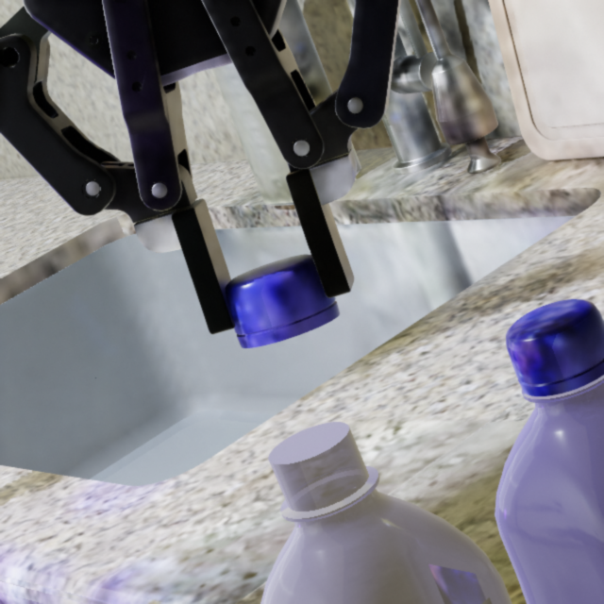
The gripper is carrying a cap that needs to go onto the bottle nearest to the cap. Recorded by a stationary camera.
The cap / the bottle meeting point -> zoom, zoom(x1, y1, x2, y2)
zoom(180, 210, 480, 510)
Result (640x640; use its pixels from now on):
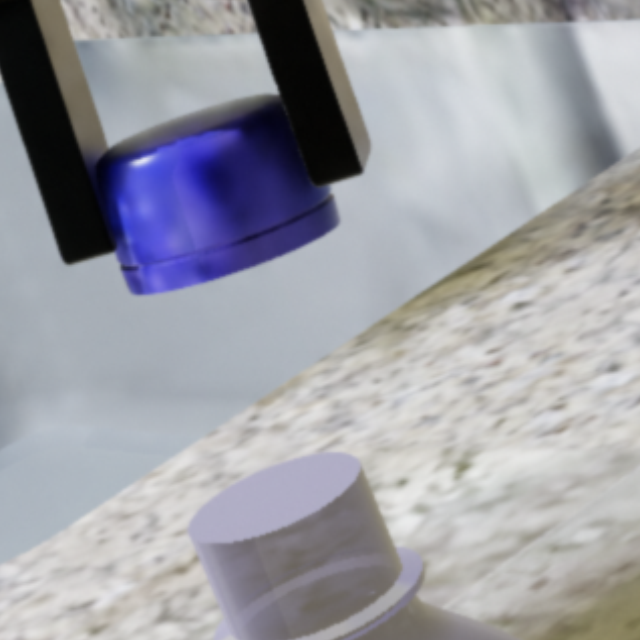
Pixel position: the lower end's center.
(235, 255)
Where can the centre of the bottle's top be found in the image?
(274, 496)
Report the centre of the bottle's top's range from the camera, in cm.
60.1 cm
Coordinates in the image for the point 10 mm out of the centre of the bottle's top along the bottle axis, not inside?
(248, 433)
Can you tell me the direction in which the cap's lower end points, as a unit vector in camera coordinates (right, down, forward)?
[0.32, 0.94, 0.14]
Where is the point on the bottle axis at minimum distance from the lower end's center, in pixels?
(181, 272)
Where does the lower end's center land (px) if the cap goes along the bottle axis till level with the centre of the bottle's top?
(327, 480)
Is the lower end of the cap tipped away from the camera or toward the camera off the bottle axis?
toward
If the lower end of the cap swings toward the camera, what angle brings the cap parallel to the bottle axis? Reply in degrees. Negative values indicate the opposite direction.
-8
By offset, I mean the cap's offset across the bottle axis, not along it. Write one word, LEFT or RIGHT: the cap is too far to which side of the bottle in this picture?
RIGHT
